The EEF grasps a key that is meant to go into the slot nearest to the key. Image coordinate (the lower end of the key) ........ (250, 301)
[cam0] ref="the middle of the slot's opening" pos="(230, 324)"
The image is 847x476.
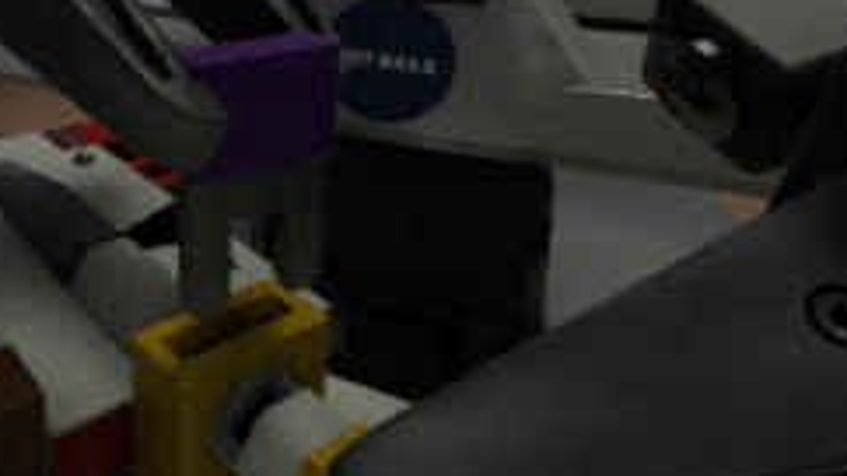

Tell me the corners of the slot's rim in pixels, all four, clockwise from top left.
(160, 339), (272, 292), (296, 309), (181, 361)
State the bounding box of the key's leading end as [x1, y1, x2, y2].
[184, 278, 314, 325]
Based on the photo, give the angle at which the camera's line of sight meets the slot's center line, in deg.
54
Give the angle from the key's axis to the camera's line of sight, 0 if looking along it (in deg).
55
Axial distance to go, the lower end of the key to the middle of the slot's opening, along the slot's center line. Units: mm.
9.4 mm
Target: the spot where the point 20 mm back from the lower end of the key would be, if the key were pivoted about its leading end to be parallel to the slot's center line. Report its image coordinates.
(253, 187)
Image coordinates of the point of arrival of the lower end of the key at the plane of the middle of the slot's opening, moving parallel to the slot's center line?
(249, 350)
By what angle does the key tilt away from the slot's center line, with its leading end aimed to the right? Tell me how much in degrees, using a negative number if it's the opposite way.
0
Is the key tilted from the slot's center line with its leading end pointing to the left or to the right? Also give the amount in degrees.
0°
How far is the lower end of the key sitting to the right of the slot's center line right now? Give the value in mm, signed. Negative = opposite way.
3.3
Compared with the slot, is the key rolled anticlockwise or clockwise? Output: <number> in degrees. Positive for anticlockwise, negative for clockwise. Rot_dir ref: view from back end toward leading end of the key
-8
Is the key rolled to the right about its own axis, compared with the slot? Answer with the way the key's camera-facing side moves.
no
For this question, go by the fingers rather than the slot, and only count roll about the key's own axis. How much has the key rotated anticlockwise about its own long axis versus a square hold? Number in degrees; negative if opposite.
-15
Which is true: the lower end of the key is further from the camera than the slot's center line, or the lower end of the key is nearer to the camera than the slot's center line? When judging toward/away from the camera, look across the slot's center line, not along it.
nearer
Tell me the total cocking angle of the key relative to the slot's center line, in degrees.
1
